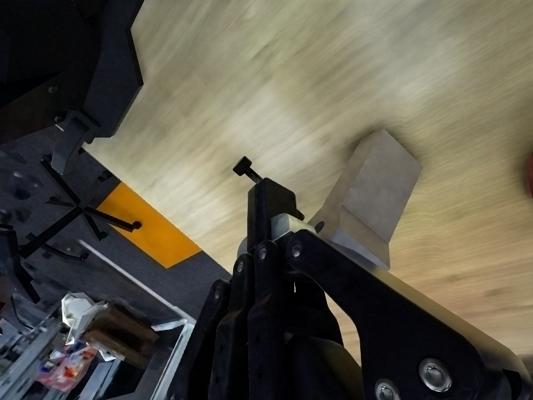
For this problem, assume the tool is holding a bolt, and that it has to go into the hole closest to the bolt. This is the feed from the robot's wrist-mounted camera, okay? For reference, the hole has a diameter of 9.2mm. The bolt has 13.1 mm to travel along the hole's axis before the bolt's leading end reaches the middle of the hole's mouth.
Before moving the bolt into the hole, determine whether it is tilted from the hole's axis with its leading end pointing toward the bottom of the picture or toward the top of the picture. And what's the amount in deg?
down, 3 degrees

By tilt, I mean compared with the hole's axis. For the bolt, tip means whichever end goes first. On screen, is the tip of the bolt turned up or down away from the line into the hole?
down

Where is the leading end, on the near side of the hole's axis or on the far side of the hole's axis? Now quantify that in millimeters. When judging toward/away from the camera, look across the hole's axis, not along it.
near side, 4.8 mm

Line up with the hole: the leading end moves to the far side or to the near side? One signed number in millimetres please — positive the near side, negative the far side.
-4.8
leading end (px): (302, 218)
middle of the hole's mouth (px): (318, 227)
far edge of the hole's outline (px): (315, 225)
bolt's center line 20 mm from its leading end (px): (276, 196)
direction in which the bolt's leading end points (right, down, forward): [0.73, 0.63, 0.26]
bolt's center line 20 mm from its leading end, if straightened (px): (275, 197)
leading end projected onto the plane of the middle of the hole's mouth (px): (319, 232)
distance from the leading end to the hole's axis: 5.2 mm
